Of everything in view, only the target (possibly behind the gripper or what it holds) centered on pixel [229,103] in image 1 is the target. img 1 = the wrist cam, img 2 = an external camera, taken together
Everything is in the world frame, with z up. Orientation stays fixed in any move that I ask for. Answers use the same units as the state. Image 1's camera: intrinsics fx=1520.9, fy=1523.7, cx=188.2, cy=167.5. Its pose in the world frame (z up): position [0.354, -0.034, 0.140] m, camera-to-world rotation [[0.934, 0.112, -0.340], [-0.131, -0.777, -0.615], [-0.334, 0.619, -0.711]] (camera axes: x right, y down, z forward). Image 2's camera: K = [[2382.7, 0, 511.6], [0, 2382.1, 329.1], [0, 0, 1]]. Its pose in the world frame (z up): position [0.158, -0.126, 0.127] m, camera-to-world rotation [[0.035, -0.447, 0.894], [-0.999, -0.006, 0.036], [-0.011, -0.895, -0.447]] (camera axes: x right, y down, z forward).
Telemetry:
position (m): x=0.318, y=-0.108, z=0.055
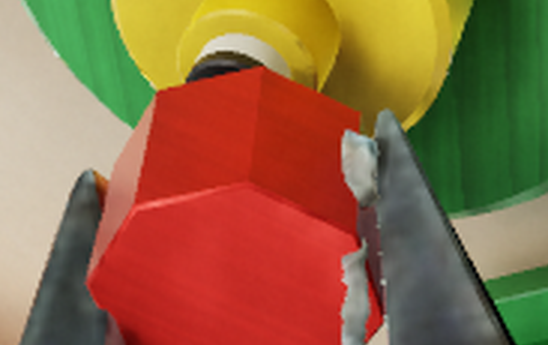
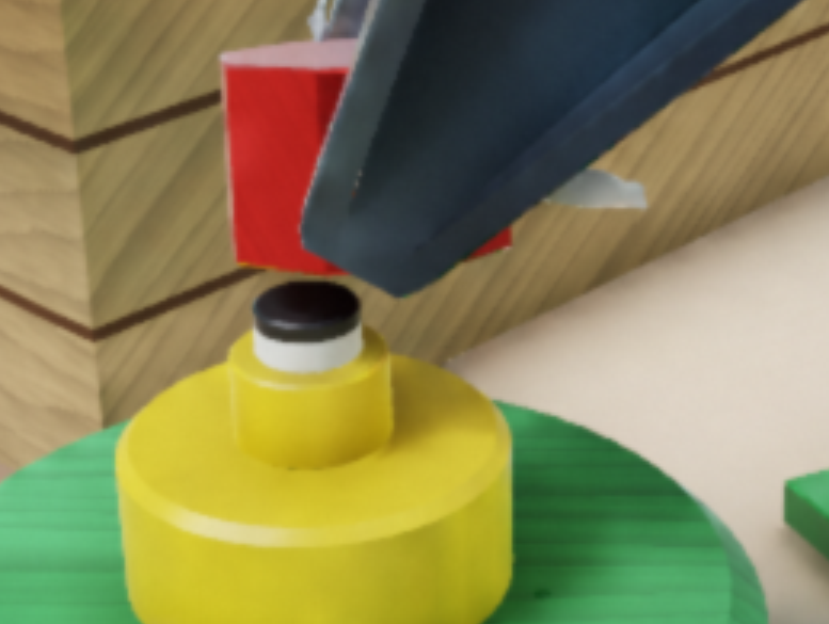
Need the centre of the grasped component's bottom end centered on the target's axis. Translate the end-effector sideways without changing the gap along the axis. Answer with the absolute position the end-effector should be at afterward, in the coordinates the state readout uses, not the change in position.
x=0.316, y=-0.103, z=0.055

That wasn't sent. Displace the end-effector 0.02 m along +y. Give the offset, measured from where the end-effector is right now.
x=0.000, y=0.020, z=0.000
